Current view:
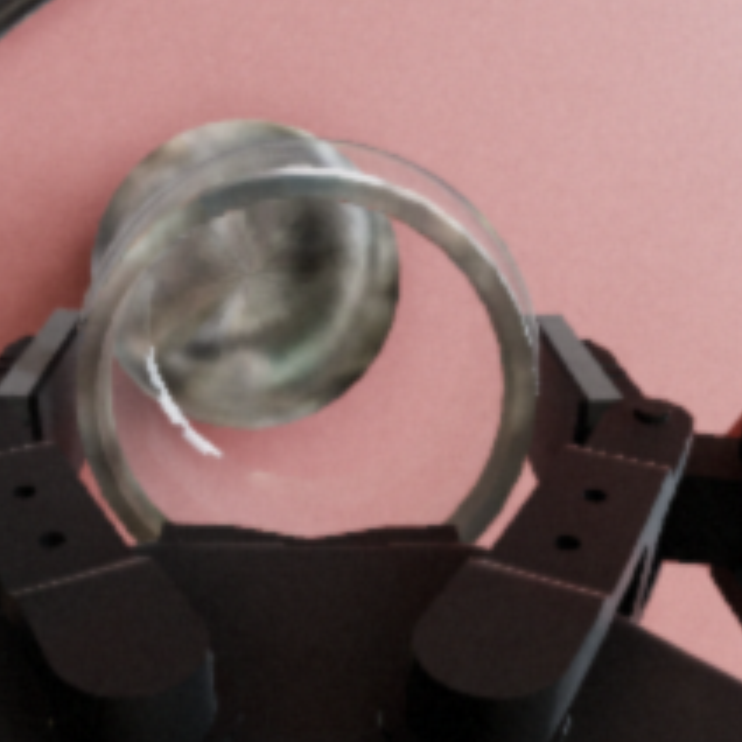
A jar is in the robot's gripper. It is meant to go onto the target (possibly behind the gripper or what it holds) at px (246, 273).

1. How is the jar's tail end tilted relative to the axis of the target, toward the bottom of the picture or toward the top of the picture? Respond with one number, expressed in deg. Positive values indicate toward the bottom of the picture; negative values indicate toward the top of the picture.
7
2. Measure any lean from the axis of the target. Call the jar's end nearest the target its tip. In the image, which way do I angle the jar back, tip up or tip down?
Tip down
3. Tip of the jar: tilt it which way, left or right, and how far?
7° to the left
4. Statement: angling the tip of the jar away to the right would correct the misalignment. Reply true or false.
false
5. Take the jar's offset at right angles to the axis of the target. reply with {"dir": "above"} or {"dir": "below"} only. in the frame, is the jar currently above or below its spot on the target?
{"dir": "below"}
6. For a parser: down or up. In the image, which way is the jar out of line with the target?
down
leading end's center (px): [310, 326]
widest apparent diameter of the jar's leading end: 337 px
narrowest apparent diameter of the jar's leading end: 328 px
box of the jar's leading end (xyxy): [142, 155, 478, 485]
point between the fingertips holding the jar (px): [308, 362]
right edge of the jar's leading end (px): [478, 326]
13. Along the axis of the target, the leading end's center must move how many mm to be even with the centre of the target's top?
Unclear when looking along the axis: roughly 0 to 14 mm. A look from the side would settle it.
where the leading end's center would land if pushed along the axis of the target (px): [306, 323]
